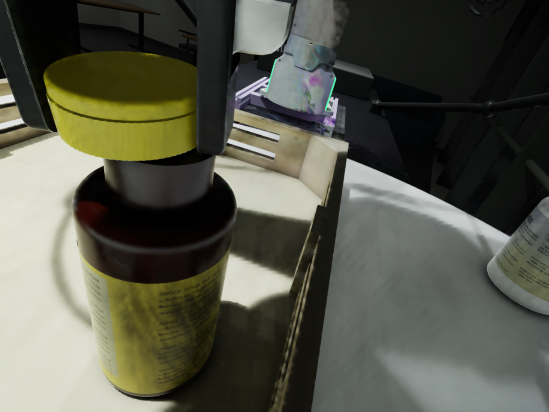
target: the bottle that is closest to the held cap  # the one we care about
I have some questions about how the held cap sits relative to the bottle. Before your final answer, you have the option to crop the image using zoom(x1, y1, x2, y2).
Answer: zoom(0, 0, 320, 320)
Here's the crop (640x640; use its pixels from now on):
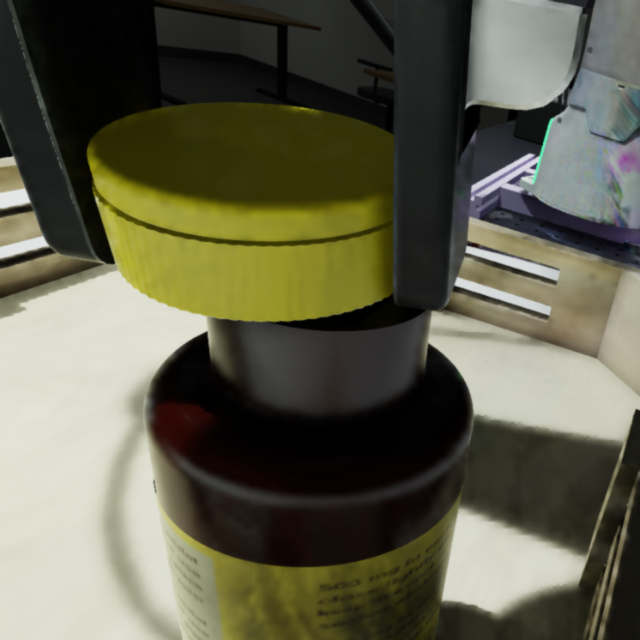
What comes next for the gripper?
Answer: Swing the held cap's rear end 5° to the right and 5° further from the camera, pivoting on its leading end. Shift the held cap 6.1 mm to the right and 2.3 mm nearer to the camera. Then guide it straight on.
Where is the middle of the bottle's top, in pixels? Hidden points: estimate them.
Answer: (325, 279)
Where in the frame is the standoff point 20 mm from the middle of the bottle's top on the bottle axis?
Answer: (327, 137)
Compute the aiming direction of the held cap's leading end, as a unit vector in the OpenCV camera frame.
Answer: [-0.15, 0.76, 0.63]
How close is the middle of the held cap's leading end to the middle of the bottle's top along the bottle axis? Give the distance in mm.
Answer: 3.3 mm
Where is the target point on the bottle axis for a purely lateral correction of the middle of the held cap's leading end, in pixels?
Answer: (325, 258)
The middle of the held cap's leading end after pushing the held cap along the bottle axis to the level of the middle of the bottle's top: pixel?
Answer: (280, 269)
